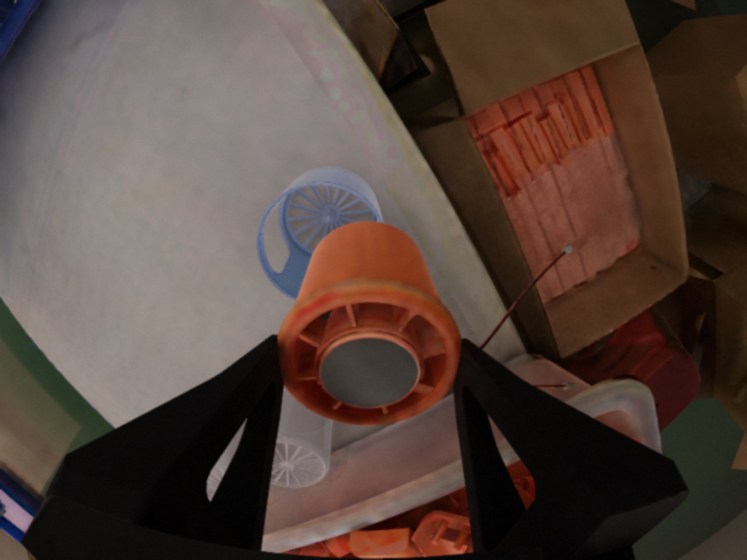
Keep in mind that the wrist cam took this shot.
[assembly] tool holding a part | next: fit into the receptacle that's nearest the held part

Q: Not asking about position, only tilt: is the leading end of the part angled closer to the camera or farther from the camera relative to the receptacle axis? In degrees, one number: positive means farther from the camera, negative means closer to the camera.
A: -6
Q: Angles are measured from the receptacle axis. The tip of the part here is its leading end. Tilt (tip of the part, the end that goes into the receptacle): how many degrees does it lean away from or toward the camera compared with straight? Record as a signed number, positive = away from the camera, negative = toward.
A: -6°
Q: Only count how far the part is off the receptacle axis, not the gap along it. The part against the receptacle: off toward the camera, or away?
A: away
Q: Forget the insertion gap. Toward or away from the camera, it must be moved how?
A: Toward the camera
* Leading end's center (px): (367, 275)
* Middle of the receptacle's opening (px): (321, 248)
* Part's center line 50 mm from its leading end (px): (369, 355)
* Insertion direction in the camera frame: [-0.04, -0.42, 0.91]
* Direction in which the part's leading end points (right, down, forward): [-0.02, -0.51, 0.86]
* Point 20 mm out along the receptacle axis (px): (317, 266)
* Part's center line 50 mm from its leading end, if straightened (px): (372, 343)
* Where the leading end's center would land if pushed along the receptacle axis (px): (367, 271)
